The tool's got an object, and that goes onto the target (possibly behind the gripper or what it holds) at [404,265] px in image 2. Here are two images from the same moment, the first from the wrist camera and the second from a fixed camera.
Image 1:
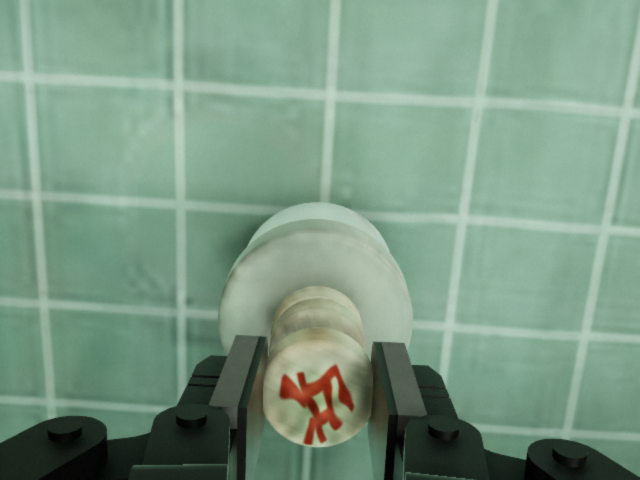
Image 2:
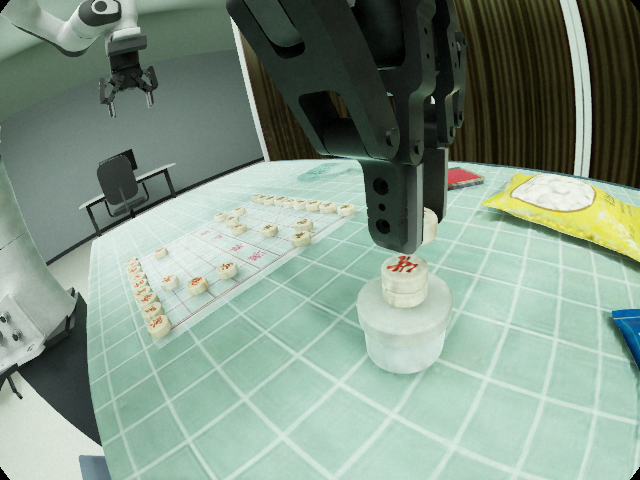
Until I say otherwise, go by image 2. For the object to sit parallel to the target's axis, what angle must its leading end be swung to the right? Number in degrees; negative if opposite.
3
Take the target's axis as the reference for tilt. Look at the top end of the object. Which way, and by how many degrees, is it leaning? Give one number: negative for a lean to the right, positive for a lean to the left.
-3°
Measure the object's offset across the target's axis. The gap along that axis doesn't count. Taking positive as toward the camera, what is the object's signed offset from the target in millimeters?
+2.4 mm
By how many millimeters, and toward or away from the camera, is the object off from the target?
2.4 mm toward the camera.
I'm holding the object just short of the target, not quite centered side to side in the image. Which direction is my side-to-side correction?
Leftward.
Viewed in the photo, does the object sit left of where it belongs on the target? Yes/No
No
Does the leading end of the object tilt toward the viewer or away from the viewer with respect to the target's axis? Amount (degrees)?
1° away
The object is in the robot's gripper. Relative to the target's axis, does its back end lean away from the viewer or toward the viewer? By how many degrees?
1° toward
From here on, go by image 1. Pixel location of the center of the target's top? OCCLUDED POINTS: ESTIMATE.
(317, 356)
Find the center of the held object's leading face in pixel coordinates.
(318, 377)
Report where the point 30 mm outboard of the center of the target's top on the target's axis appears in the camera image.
(315, 420)
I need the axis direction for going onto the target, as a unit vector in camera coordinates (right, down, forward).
[0.01, -0.29, 0.96]
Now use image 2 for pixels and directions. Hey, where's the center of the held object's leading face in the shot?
(410, 234)
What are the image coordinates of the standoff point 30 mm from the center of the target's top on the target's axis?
(401, 211)
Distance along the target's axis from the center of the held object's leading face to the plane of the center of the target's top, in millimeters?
19.1 mm
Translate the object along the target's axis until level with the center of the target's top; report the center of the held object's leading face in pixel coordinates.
(411, 267)
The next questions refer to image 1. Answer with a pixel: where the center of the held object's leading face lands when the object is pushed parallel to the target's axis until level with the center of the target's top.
(319, 340)
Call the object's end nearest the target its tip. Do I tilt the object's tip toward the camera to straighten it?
Yes.
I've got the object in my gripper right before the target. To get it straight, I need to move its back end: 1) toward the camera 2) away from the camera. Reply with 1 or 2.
2
